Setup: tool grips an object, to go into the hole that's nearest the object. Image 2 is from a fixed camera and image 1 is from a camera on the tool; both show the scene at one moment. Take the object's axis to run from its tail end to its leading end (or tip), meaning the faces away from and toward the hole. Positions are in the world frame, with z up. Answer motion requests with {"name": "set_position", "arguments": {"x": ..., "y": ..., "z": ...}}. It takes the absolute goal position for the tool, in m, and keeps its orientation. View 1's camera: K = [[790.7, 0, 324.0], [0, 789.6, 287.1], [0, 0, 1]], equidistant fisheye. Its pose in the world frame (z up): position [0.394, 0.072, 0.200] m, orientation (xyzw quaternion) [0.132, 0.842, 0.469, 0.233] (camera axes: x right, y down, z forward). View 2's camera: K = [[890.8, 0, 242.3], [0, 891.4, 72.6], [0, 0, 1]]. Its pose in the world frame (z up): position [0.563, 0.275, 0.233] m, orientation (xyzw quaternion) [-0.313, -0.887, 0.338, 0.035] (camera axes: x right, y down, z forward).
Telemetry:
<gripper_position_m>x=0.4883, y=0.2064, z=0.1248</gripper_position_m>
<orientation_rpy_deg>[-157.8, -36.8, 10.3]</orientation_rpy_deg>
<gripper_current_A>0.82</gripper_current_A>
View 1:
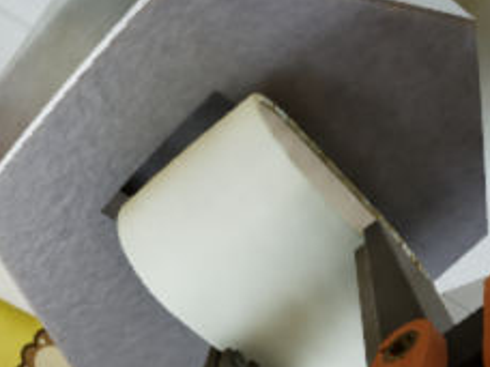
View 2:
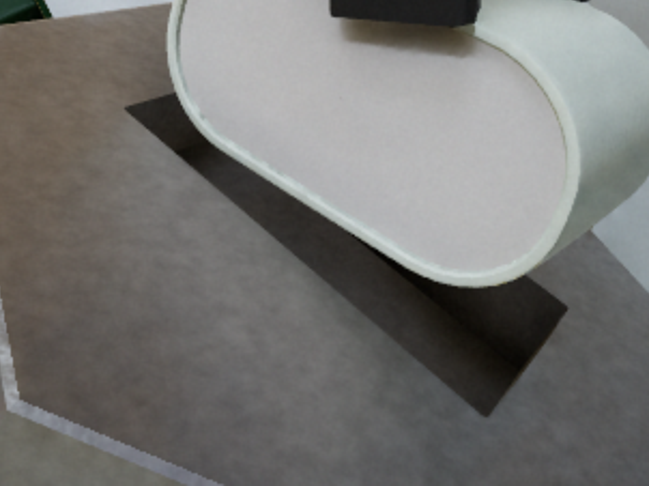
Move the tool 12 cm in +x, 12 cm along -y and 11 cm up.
{"name": "set_position", "arguments": {"x": 0.6083, "y": 0.0864, "z": 0.2348}}
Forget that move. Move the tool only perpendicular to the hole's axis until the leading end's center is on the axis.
{"name": "set_position", "arguments": {"x": 0.4919, "y": 0.2074, "z": 0.1277}}
